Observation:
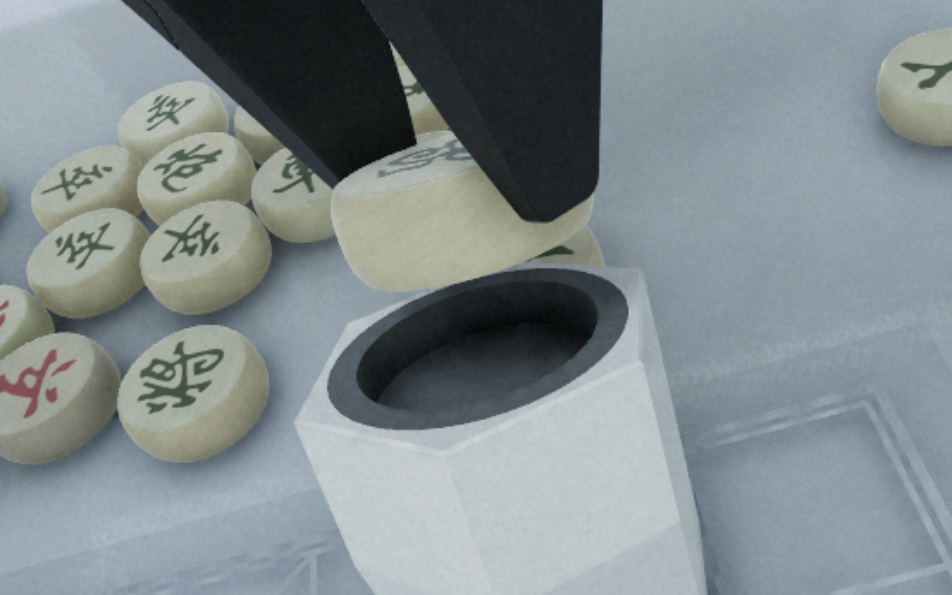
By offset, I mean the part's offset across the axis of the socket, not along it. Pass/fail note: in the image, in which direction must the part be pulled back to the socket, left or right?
Left
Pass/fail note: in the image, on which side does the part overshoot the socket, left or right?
Right
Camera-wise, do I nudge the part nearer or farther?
farther
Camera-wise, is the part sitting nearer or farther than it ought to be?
nearer
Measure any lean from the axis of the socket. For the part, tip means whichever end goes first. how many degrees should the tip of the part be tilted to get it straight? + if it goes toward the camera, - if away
-6°
